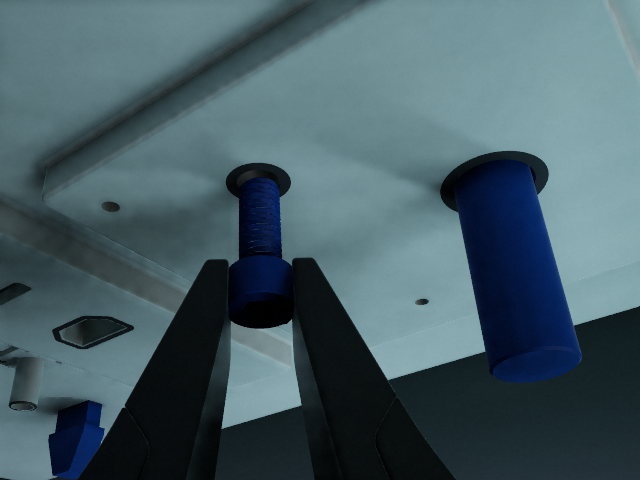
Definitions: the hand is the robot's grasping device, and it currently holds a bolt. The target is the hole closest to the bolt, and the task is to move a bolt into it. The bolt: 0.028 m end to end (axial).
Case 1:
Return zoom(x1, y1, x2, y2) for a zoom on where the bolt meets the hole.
zoom(180, 90, 380, 290)
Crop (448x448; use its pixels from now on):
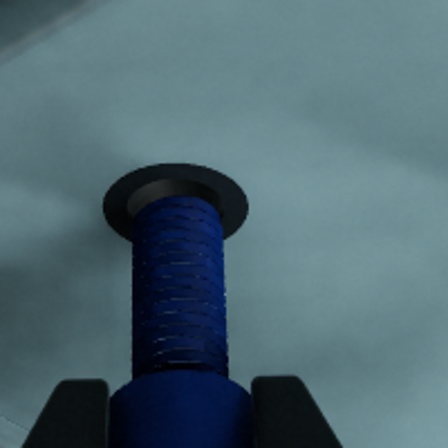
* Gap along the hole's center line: 1.7 mm
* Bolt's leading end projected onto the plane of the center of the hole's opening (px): [177, 210]
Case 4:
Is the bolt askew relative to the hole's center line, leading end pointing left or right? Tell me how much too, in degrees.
0 deg
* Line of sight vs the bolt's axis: 49 deg
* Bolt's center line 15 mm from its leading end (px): [179, 360]
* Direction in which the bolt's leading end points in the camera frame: [-0.07, -0.80, 0.60]
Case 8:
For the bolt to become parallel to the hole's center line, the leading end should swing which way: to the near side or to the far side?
Near side
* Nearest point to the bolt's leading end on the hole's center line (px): [176, 224]
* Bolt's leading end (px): [177, 225]
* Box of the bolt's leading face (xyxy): [132, 195, 222, 254]
